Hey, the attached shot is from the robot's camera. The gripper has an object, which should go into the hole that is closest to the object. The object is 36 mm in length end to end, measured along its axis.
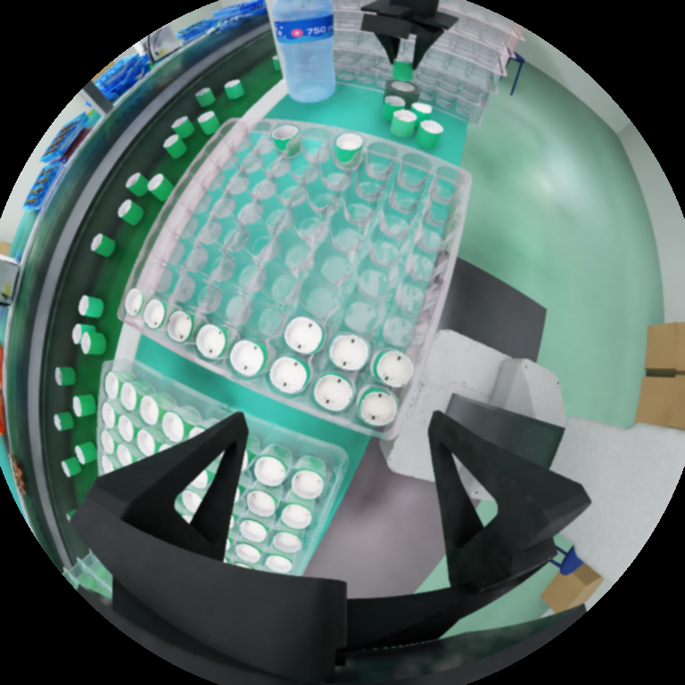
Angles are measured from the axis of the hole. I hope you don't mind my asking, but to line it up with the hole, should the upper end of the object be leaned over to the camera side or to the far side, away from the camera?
Camera side
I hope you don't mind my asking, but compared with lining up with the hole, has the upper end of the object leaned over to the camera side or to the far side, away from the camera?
Far side
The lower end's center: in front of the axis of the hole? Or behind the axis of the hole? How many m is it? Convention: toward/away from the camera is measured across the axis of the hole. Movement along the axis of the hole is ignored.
Hard to tell from this view: somewhere between 0.0000 m and 0.0170 m behind. I'd look again from closer, or from another side.
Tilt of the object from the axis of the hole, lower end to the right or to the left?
right
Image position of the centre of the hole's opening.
[403, 86]
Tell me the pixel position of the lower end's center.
[402, 80]
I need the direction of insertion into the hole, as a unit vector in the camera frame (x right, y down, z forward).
[0.00, 0.05, 1.00]
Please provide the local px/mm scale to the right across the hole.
0.7
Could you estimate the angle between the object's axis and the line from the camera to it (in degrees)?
77.1
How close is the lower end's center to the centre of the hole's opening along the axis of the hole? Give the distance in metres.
0.0077 m
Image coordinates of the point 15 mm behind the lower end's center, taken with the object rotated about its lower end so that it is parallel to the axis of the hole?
[404, 73]
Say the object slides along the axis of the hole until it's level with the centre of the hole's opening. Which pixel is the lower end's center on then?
[401, 84]
